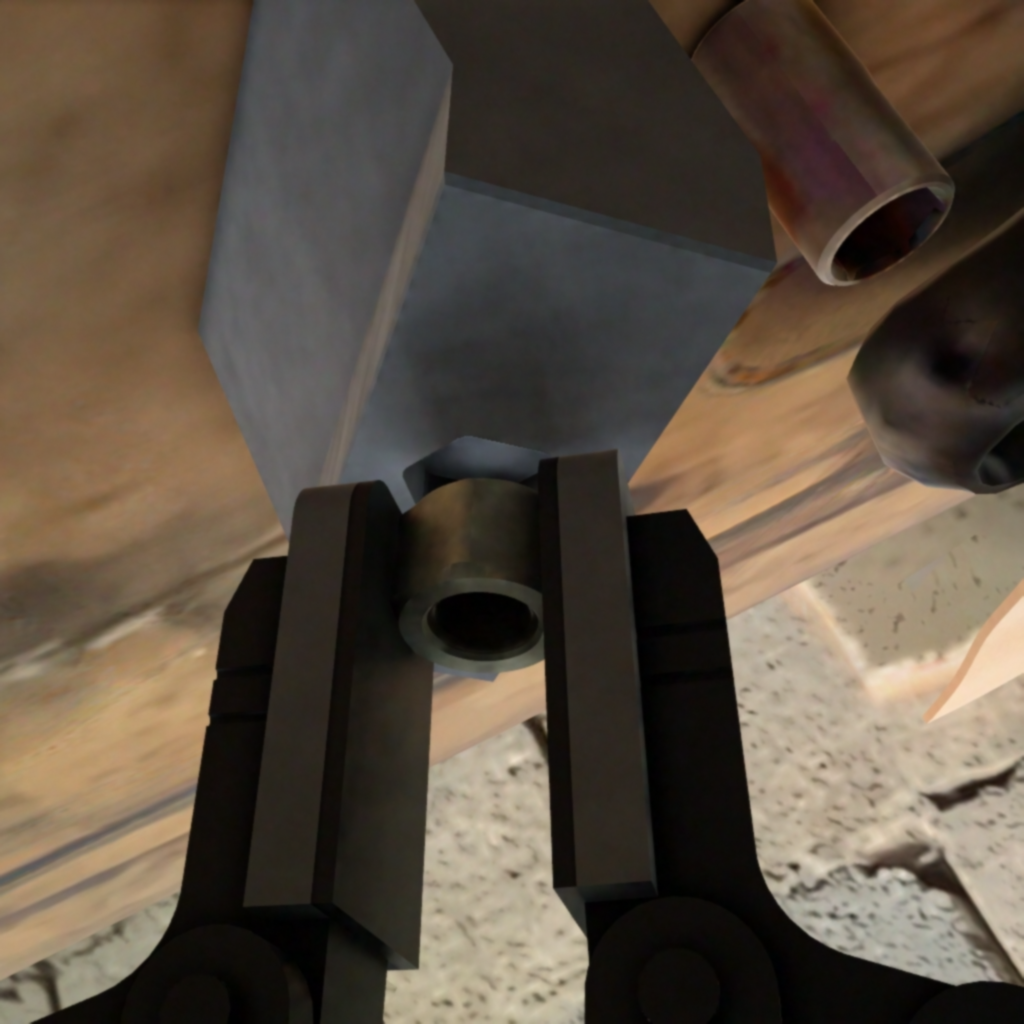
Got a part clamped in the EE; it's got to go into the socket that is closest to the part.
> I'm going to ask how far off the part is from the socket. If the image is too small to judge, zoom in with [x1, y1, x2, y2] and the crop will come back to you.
[210, 290, 710, 790]
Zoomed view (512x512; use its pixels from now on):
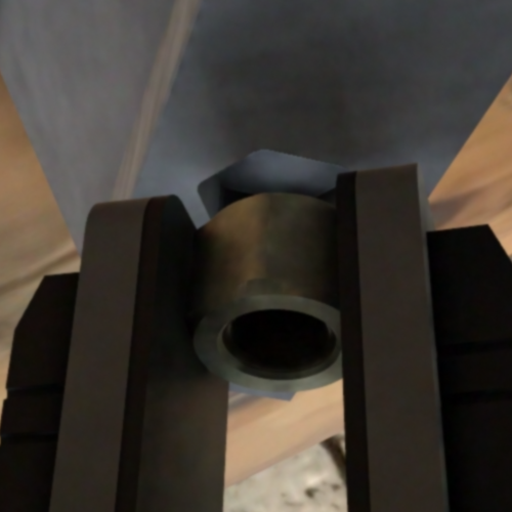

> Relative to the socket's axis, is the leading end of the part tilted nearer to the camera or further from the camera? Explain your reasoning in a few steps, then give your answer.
Leading end at [284, 246]
10 mm back along its center line: [279, 336]
If it were straight, that would be at [280, 341]
The difference has a component of 4.6 px nearer to the camera
At about 5.89 px/mm, that's 4.6 / 5.89 = 0.8 mm
Its tail end leans asin(0.8 / 10) = 5° that way, so its leading end points further from the camera
=> Further

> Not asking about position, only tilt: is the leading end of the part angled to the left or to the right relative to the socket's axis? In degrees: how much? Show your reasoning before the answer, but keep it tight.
Leading end at [284, 246]
10 mm back along its center line: [279, 336]
If it were straight, that would be at [280, 341]
The difference has a component of 1.2 px to the left
At about 11.62 px/mm, that's 1.2 / 11.62 = 0.1 mm
Its tail end leans asin(0.1 / 10) = 1° that way, so its leading end points to the right
=> 1° right

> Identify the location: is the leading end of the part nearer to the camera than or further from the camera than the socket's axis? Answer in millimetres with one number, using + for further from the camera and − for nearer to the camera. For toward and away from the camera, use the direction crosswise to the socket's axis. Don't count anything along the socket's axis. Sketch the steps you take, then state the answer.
Leading end at [284, 246], socket at [281, 204]
Gap along the axis ≈ 11.0 mm
Pushed straight in, it lands at [287, 152]
Its miss has a component of 51.8 px nearer to the camera
Scale that way ≈ 6.19 px/mm
Offset = 51.8 / 6.19 = 8.4 mm
=> -8.4

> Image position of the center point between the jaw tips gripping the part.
[277, 304]

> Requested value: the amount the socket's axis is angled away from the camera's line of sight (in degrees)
53

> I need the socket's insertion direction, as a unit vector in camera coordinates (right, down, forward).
[0.02, -0.81, 0.58]
